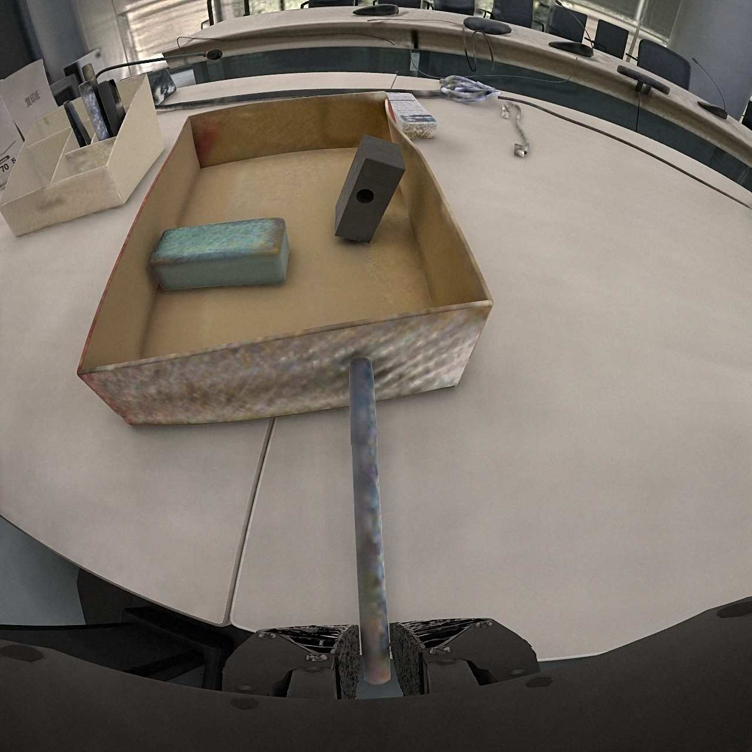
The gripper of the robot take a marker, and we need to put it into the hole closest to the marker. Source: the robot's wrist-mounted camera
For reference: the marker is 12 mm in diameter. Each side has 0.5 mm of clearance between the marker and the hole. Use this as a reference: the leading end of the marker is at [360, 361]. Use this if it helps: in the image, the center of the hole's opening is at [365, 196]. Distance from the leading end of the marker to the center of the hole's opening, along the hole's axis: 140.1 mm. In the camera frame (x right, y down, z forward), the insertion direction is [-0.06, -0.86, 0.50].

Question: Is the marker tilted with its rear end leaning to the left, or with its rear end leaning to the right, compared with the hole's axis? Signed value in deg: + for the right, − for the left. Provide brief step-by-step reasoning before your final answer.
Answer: Leading end at [360, 361]
50 mm back along its center line: [364, 458]
If it were straight, that would be at [365, 459]
The difference has a component of 0.1 px to the left
At about 2.3 px/mm, that's 0.1 / 2.3 = 0.0 mm
Its rear end leans asin(0.0 / 50) = 0° that way
=> 0
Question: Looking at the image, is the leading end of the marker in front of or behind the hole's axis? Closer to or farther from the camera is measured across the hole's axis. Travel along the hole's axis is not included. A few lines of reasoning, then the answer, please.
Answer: Leading end at [360, 361], hole at [365, 196]
Gap along the axis ≈ 140.1 mm
Pushed straight in, it lands at [354, 201]
Its miss has a component of 4.6 px away from the viewer
Scale that way ≈ 1.11 px/mm
Offset = 4.6 / 1.11 = 4.1 mm
=> behind
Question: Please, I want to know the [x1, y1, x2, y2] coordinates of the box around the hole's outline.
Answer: [356, 189, 373, 203]
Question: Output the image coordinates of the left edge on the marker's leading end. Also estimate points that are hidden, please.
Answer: [349, 362]
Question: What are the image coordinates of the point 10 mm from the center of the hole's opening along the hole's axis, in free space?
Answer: [365, 203]
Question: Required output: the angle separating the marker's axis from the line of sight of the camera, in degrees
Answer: 57 degrees
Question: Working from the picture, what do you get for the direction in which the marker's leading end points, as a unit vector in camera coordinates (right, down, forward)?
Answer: [-0.06, -0.86, 0.51]
